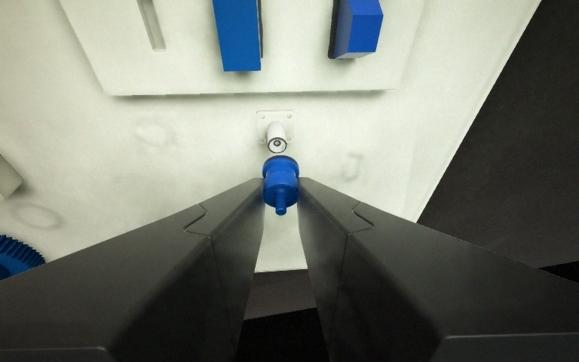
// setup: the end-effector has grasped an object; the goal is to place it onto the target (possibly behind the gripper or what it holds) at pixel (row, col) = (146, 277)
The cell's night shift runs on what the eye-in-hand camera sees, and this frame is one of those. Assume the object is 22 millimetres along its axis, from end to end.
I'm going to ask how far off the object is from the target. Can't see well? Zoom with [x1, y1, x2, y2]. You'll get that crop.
[190, 120, 320, 250]
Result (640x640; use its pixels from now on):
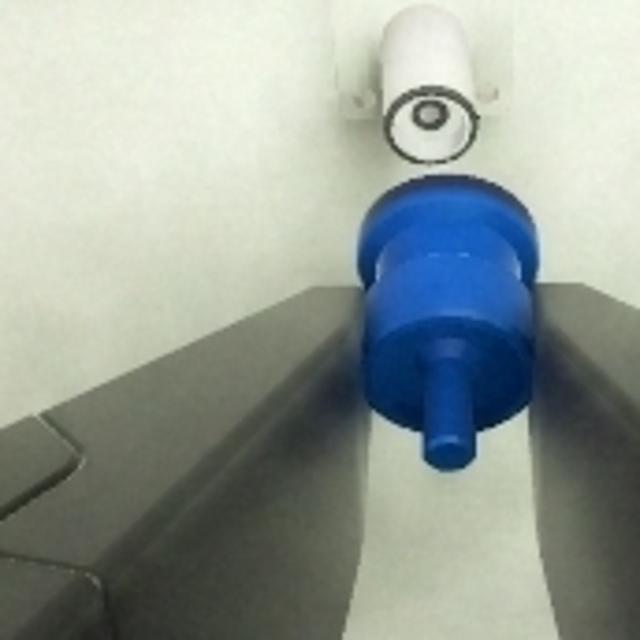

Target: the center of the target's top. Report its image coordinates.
(431, 129)

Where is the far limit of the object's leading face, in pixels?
(453, 306)

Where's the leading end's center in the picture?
(448, 241)

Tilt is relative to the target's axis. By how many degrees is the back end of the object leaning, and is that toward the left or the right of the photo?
3°, toward the left.

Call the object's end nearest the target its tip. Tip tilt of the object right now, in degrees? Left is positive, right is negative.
-3°

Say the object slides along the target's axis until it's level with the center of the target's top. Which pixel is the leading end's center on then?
(438, 133)

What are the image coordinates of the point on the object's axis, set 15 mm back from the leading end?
(448, 379)

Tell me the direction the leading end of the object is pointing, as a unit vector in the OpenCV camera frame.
[-0.03, -0.68, 0.73]

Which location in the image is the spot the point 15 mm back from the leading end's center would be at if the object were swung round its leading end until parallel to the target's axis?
(460, 376)

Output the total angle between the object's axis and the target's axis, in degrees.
3
